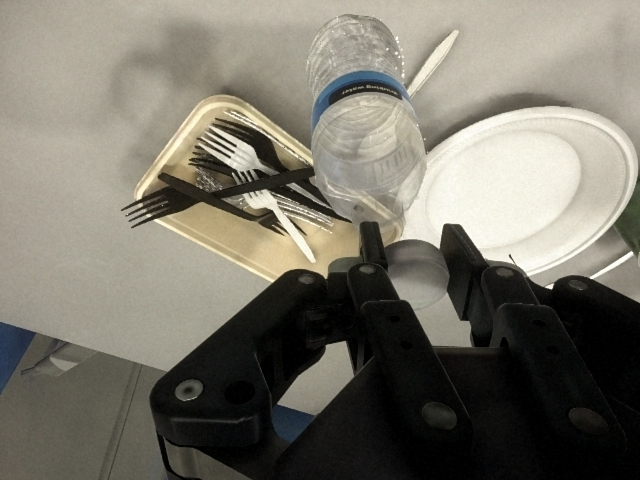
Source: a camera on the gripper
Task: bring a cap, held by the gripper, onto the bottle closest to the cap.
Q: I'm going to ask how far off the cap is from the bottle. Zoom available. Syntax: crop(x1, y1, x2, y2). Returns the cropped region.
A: crop(320, 150, 500, 330)
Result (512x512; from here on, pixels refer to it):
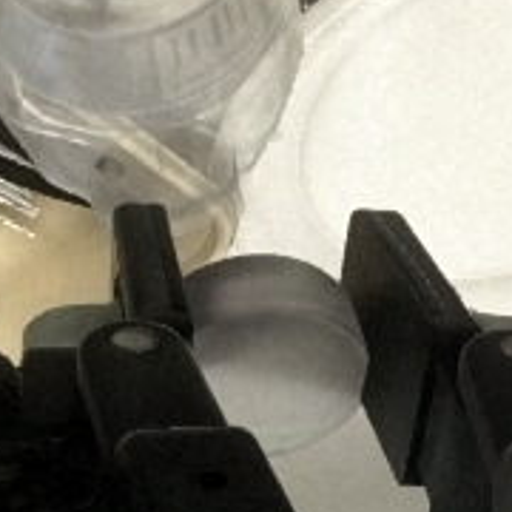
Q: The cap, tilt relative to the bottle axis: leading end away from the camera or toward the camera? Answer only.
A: away
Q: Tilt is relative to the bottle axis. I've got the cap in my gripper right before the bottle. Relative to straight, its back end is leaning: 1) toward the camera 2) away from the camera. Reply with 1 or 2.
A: 1
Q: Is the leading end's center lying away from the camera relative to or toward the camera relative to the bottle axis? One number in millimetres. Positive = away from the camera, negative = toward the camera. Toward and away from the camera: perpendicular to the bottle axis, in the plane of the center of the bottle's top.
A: -2.4
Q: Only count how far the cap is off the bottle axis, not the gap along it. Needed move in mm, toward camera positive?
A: -2.4 mm
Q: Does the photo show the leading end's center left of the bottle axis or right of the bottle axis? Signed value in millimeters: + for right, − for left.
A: 8.8
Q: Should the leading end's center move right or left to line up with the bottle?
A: left
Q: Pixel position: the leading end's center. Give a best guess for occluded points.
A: (248, 329)
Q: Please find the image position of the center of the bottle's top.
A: (168, 222)
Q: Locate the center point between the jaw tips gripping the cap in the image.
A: (248, 267)
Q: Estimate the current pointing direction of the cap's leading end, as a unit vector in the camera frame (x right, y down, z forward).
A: [0.01, -0.64, 0.77]
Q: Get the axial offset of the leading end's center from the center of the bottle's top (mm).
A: 26.8
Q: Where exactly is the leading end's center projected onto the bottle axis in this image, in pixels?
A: (189, 350)
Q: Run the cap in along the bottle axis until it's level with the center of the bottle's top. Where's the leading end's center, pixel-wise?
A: (220, 201)
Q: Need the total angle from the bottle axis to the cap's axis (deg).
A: 6
